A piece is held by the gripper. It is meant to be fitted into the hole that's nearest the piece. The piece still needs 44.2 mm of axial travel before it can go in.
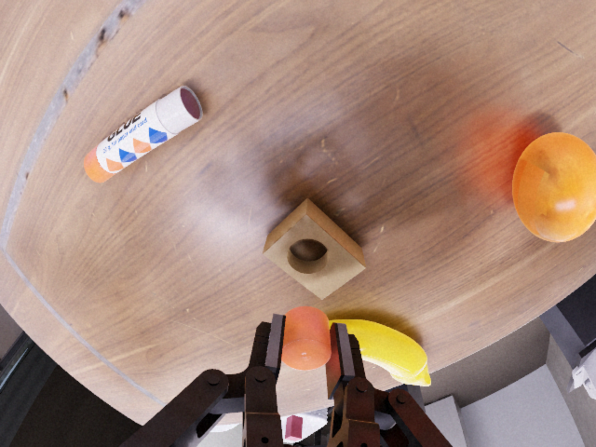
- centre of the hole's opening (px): (307, 257)
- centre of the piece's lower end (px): (305, 324)
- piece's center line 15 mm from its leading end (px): (305, 342)
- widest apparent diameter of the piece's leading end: 47 px
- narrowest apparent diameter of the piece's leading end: 34 px
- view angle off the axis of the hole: 34 degrees
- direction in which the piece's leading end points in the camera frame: [0.02, -0.37, 0.93]
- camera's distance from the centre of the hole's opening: 19.0 cm
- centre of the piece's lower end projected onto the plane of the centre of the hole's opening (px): (307, 277)
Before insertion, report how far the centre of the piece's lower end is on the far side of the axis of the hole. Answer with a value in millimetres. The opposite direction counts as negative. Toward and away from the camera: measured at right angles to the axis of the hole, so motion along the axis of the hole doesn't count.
17.0
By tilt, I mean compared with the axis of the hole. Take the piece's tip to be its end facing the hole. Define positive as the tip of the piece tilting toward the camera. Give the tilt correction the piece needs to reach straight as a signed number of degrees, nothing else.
6
